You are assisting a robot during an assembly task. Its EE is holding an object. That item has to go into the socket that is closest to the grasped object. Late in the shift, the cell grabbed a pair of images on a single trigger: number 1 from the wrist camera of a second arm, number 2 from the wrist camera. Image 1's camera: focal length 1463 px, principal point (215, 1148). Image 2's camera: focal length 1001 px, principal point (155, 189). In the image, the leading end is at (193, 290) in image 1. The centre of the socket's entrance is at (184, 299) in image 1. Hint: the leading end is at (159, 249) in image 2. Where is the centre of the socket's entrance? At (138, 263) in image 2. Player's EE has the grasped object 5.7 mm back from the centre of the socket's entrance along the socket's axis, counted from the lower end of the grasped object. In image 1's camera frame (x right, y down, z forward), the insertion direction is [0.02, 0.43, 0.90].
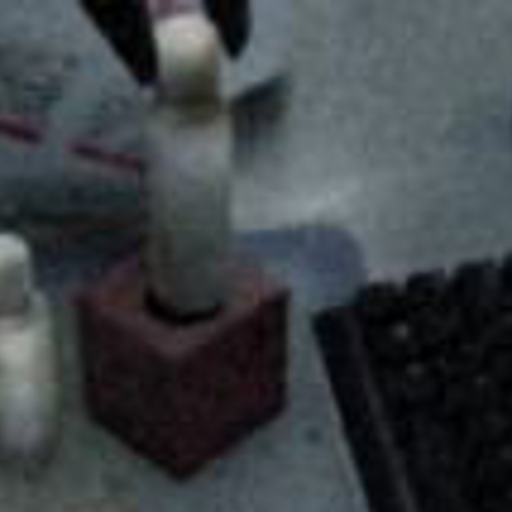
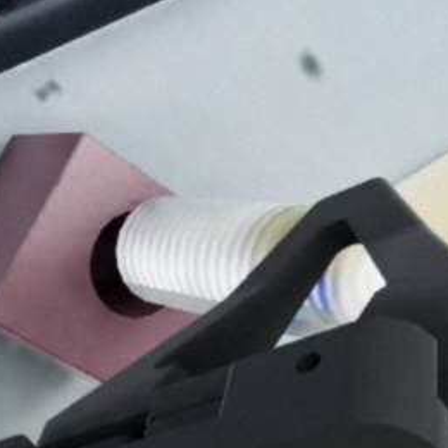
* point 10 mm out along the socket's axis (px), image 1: (183, 271)
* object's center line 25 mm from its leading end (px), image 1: (190, 218)
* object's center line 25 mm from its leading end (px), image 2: (214, 257)
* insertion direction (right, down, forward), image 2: [-0.50, -0.03, 0.87]
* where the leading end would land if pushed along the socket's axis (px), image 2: (148, 247)
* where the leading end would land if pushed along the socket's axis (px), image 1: (193, 306)

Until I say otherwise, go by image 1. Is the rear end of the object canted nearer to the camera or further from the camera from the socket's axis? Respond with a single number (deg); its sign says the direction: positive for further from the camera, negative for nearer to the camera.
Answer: -1

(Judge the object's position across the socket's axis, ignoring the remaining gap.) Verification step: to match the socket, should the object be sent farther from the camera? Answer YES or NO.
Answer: YES

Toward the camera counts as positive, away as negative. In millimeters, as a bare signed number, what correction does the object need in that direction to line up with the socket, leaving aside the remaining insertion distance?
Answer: -3.8

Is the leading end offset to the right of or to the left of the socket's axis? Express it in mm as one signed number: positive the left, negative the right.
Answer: -3.1

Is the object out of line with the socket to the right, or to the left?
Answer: right
